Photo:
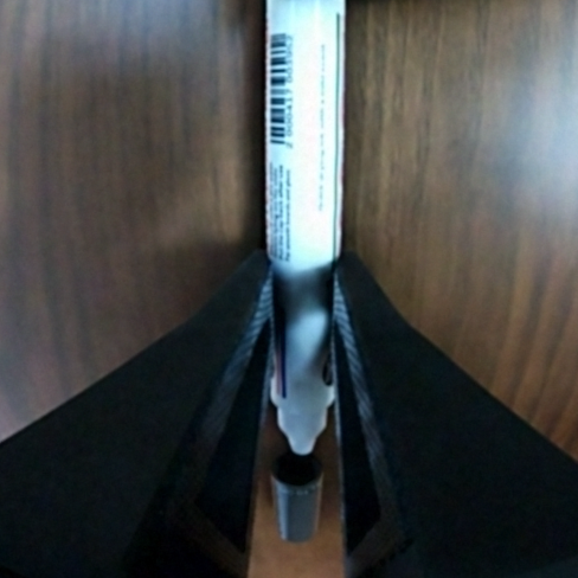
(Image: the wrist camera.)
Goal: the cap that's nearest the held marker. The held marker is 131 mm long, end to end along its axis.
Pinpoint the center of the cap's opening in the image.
(296, 467)
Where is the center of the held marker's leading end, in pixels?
(302, 461)
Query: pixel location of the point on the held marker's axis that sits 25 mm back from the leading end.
(302, 402)
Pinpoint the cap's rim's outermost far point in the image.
(297, 452)
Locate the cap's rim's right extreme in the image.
(319, 467)
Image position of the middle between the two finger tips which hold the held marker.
(304, 272)
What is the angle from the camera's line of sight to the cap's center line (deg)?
39
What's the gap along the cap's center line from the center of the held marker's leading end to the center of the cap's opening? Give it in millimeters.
4.0 mm
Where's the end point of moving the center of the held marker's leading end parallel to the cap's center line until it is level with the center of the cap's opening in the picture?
(301, 469)
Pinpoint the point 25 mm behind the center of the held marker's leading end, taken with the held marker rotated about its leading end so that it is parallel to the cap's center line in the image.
(302, 402)
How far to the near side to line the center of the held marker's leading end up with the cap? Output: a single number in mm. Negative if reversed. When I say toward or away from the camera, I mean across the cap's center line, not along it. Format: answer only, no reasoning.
-0.5
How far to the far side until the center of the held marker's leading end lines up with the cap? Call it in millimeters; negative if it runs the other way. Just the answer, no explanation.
0.5
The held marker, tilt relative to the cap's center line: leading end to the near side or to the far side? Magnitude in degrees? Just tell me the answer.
1° to the near side
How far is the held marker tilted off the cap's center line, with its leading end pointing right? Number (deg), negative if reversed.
0
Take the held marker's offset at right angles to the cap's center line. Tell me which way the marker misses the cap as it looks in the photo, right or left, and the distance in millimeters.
Right, 1.5 millimeters
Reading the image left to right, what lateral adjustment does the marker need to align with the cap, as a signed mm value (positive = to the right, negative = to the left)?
-1.5 mm
